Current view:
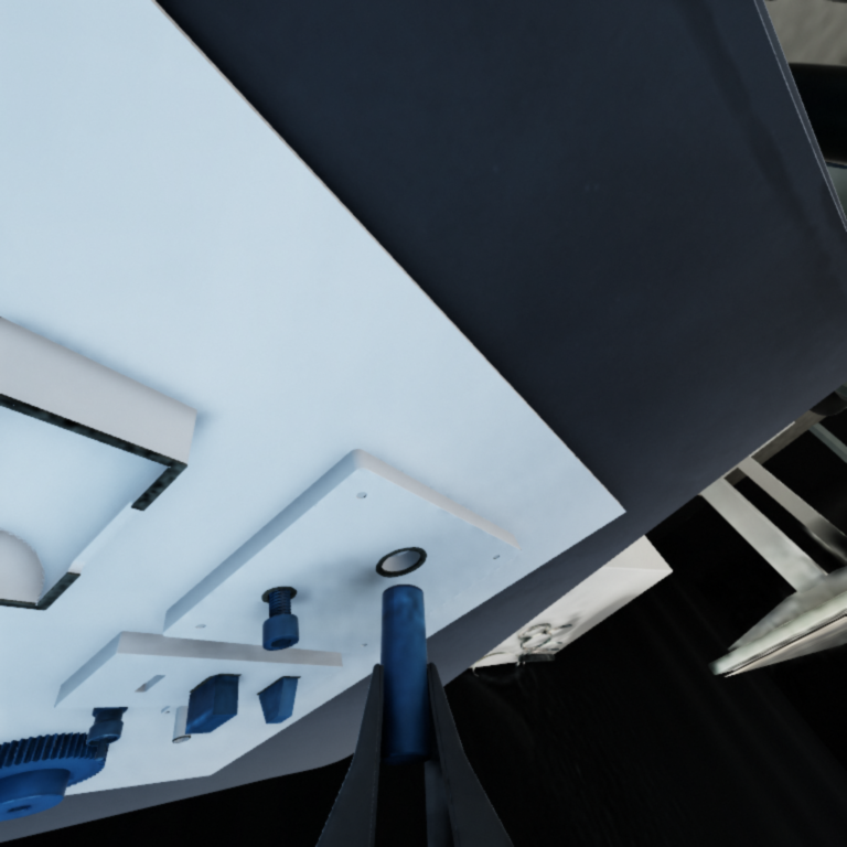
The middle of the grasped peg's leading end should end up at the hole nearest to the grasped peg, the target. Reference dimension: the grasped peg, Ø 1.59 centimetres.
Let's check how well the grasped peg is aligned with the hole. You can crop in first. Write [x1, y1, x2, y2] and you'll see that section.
[270, 490, 560, 780]
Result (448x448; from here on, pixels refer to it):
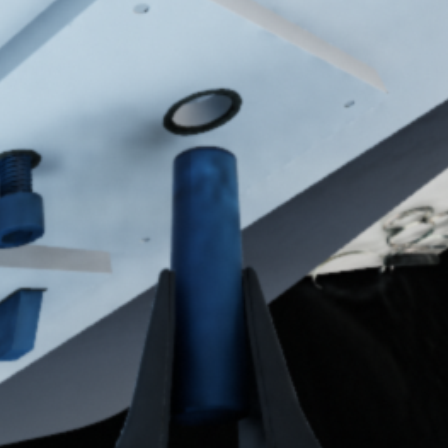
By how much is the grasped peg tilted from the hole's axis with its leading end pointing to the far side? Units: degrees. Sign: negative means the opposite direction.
3
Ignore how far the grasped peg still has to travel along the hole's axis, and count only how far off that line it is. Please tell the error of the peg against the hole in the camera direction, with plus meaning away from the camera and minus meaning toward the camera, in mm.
-5 mm
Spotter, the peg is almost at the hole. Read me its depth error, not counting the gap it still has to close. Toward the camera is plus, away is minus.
+5 mm
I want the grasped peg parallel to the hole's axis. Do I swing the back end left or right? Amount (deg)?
right, 13 degrees
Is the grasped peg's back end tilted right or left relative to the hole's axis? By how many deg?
left, 13 degrees
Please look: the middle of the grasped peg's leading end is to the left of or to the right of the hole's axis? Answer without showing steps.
left
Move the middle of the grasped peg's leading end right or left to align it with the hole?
right
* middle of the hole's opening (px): x=203, y=112
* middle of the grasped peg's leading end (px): x=204, y=160
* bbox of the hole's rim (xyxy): [172, 94, 233, 129]
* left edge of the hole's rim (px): x=172, y=122
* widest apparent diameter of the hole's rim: 63 px
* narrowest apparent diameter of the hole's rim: 30 px
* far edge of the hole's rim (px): x=206, y=127
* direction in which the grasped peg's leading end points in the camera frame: [-0.05, -0.66, 0.75]
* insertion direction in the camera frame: [-0.28, -0.65, 0.70]
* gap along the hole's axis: 15 mm
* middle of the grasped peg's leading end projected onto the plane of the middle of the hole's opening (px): x=191, y=107
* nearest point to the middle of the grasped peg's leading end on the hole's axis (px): x=217, y=165
